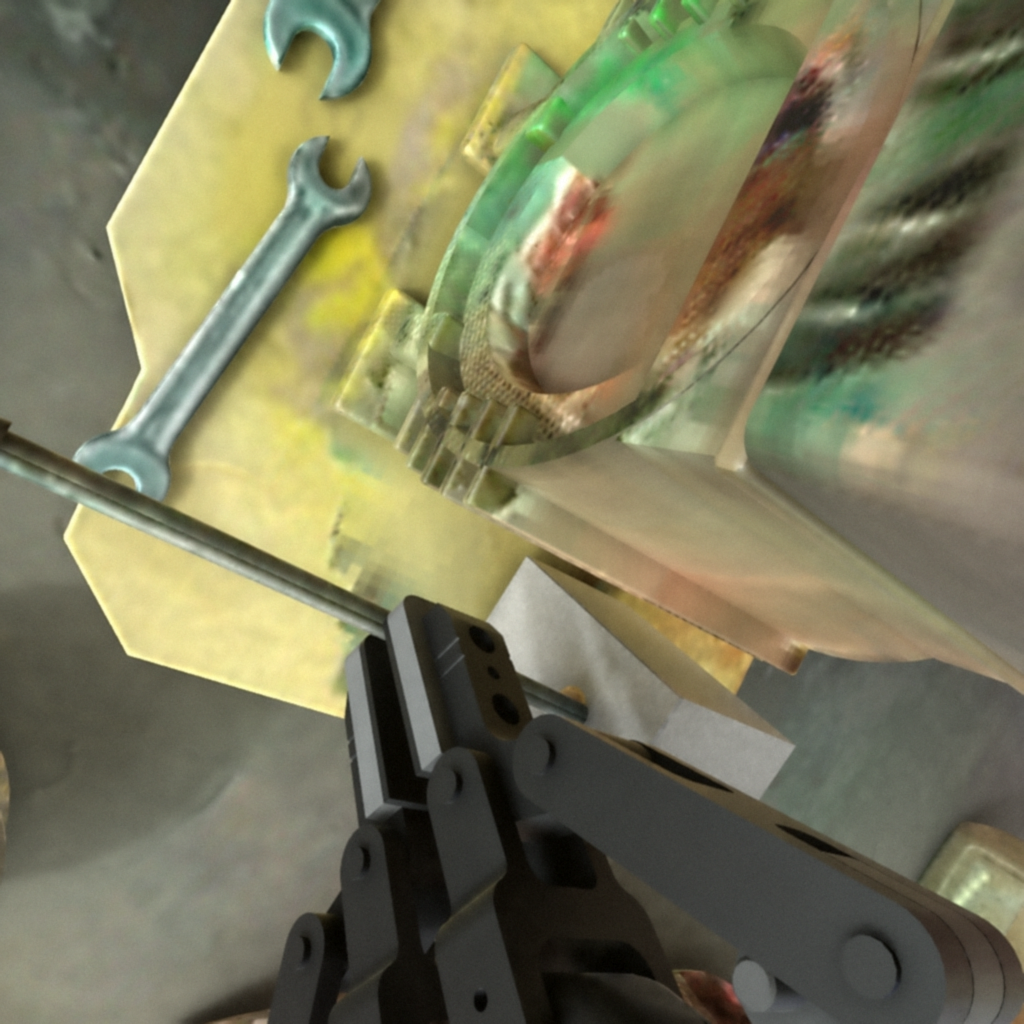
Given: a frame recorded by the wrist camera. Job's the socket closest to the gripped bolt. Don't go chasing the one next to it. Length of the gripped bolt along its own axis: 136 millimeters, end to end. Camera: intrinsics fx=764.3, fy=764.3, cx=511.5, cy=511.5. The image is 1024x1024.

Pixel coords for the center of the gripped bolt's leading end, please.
(579, 715)

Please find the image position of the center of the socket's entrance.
(567, 710)

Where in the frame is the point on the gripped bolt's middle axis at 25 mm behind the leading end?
(505, 680)

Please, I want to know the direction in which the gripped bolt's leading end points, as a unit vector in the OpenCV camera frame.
[0.72, 0.45, 0.53]

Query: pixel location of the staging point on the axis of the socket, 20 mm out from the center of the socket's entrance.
(508, 689)

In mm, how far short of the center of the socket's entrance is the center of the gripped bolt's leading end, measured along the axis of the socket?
0.2 mm

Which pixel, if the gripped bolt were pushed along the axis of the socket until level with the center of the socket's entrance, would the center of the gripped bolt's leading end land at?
(580, 715)

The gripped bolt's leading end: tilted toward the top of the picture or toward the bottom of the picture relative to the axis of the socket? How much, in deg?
down, 3.6 degrees

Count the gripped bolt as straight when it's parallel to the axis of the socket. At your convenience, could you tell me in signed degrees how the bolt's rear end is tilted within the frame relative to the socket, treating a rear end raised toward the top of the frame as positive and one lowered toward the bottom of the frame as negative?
+3.6°

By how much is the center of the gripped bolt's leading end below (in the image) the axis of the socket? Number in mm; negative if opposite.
0.0

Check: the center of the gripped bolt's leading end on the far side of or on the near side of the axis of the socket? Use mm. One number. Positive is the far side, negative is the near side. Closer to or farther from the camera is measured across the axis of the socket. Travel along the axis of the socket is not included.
-4.8

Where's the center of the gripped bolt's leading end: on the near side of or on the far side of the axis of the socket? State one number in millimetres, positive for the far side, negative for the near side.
-4.8
